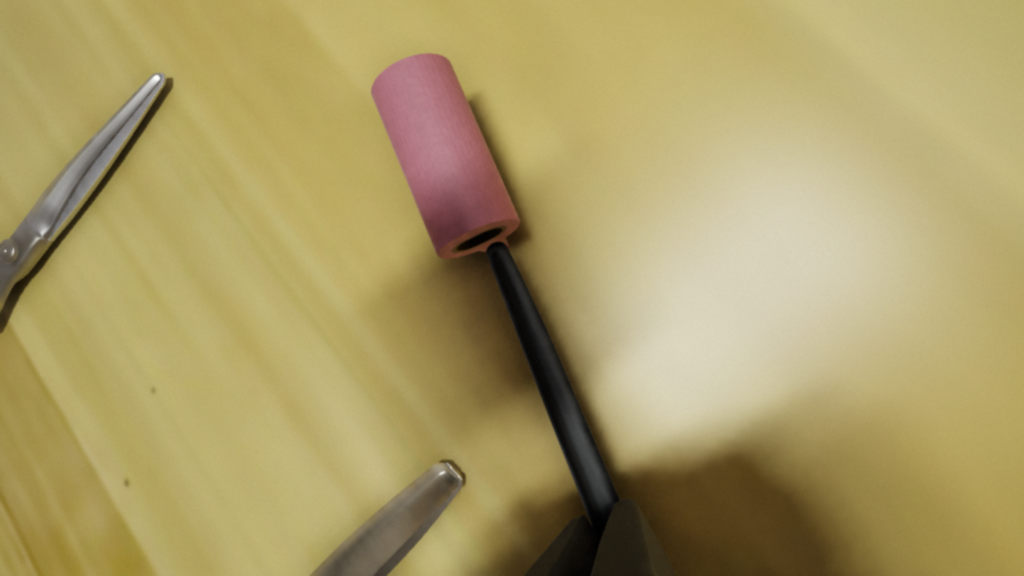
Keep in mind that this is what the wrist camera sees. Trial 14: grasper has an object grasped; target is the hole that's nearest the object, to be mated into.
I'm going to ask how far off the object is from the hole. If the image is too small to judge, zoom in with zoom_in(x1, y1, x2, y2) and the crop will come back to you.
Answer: zoom_in(360, 170, 600, 410)
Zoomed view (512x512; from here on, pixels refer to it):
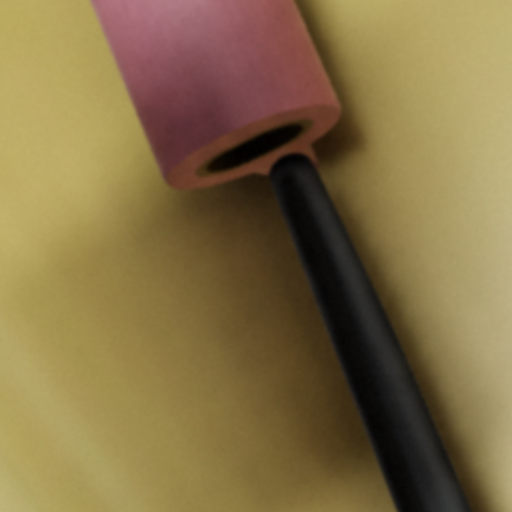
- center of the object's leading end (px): (285, 156)
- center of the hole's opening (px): (254, 148)
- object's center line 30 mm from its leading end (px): (406, 455)
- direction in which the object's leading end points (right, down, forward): [-0.37, -0.91, 0.16]
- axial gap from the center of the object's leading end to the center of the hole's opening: 1.7 mm
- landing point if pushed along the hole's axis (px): (278, 139)
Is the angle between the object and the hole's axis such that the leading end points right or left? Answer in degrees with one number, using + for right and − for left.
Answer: 1
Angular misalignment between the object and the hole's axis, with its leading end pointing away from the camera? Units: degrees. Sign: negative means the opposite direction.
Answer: 1
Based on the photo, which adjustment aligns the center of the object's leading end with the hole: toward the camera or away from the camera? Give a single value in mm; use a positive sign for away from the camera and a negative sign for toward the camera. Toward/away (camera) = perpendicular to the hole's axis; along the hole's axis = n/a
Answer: -0.5
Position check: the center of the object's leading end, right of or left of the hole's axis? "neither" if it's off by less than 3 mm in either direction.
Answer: neither
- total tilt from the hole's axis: 1 degree
